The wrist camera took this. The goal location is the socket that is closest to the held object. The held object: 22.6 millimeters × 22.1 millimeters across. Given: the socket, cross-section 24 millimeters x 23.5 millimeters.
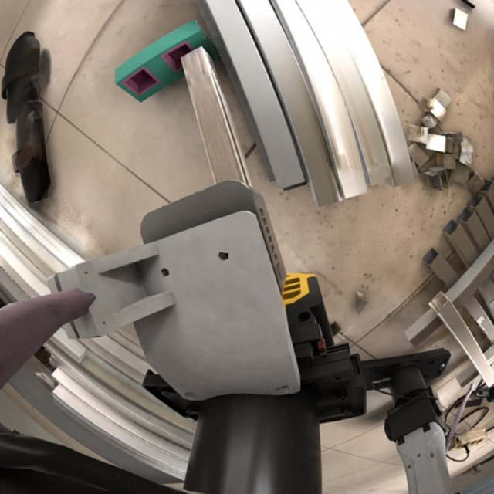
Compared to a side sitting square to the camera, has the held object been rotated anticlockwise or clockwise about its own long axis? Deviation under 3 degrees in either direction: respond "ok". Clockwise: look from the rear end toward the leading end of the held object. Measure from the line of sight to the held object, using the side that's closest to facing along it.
Anticlockwise
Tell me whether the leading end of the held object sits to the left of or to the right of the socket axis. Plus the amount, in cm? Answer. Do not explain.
Right, 1.38 cm
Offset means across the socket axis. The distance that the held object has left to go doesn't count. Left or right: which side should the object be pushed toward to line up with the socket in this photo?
left
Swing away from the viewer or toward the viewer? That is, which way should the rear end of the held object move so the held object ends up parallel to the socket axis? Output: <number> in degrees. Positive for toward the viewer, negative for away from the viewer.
7
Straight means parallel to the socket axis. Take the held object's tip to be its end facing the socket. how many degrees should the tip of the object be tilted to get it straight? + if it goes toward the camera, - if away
-7°
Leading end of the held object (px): (196, 58)
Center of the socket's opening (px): (180, 57)
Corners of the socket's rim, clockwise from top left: (163, 56), (185, 43), (197, 58), (176, 70)
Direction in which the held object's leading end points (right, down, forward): [-0.28, -0.96, 0.01]
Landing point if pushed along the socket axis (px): (194, 52)
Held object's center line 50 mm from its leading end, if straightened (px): (207, 92)
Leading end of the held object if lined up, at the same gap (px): (182, 62)
